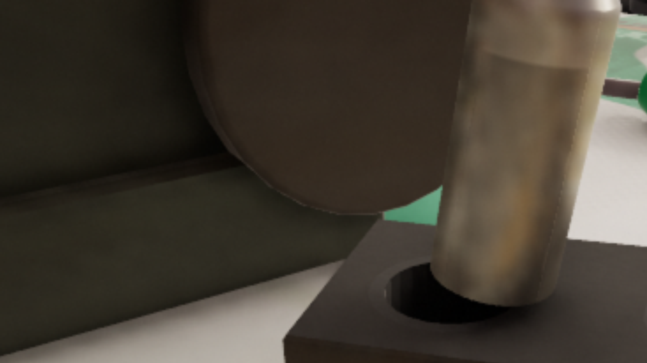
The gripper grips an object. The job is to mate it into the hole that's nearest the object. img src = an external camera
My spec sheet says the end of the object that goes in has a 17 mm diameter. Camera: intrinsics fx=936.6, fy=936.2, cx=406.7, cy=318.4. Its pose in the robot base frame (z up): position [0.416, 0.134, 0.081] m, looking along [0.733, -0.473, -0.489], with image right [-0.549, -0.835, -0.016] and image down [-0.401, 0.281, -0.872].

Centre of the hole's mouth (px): [451, 290]
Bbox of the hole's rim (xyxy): [384, 260, 518, 323]
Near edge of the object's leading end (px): [492, 307]
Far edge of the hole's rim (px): [452, 260]
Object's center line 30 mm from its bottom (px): [537, 49]
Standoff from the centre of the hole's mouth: 3 mm
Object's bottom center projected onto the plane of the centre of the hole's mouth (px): [491, 295]
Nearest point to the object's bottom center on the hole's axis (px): [451, 271]
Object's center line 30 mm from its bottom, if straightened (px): [499, 45]

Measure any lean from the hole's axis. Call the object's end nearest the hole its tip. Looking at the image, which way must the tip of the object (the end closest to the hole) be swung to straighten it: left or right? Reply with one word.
right

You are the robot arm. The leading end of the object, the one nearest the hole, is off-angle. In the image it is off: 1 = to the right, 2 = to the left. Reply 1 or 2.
2

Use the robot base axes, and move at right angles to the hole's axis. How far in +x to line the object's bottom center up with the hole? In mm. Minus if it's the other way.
4

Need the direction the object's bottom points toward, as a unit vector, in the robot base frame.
[0.10, 0.10, -0.99]

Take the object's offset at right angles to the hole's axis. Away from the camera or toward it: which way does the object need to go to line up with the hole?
away

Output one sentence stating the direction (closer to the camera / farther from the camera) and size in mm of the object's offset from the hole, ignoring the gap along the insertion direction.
The object is 1 mm closer to the camera.

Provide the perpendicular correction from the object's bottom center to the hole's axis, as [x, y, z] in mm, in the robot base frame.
[4.2, 3.6, 0.0]

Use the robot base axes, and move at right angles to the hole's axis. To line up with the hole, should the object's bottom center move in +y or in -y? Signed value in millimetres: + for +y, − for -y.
4

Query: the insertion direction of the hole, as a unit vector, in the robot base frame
[0.00, 0.00, -1.00]
